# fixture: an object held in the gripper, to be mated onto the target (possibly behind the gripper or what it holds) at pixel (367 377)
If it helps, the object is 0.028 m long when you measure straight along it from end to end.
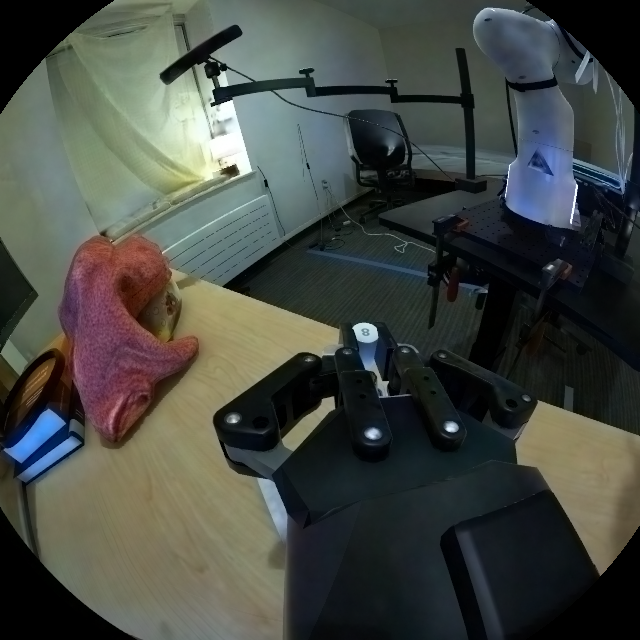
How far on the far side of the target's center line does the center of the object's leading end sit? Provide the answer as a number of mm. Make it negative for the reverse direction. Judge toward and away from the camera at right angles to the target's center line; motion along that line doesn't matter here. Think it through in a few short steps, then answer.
Leading end at (359, 360), target at (367, 377)
Gap along the axis ≈ 15.0 mm
Pushed straight on, it lands at (361, 373)
Its miss has a component of 4.8 px further from the camera
Scale that way ≈ 1.13 px/mm
Offset = 4.8 / 1.13 = 4.2 mm
Answer: 4.2
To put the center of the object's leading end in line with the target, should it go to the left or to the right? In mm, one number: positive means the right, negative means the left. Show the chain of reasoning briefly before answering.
Leading end at (359, 360), target at (367, 377)
Gap along the axis ≈ 15.0 mm
Pushed straight on, it lands at (361, 373)
Its miss has a component of 5.6 px to the left
Scale that way ≈ 1.41 px/mm
Offset = 5.6 / 1.41 = 4.0 mm
Answer: 4.0
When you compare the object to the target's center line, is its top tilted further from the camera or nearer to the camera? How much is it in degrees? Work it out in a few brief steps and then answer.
If it were straight, the object would be seen about 40° from end-on
It's seen about 39° from end-on
Its top leans 40 - 39 = 1° nearer to the camera, so its leading end points further from the camera
Answer: Nearer, 1°
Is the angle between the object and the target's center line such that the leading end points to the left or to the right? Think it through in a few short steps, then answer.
Leading end at (359, 360)
20 mm back along its center line: (364, 340)
If it were straight, that would be at (357, 340)
The difference has a component of 6.5 px to the right
At about 1.62 px/mm, that's 6.5 / 1.62 = 4.0 mm
Its top leans asin(4.0 / 20) = 12° that way, so its leading end points to the left
Answer: Left
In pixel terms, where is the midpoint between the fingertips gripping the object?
(361, 335)
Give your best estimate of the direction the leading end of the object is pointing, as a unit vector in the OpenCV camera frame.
[-0.01, 0.73, 0.69]
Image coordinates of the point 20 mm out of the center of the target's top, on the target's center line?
(365, 359)
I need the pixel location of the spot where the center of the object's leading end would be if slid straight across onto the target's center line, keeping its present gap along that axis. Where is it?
(366, 364)
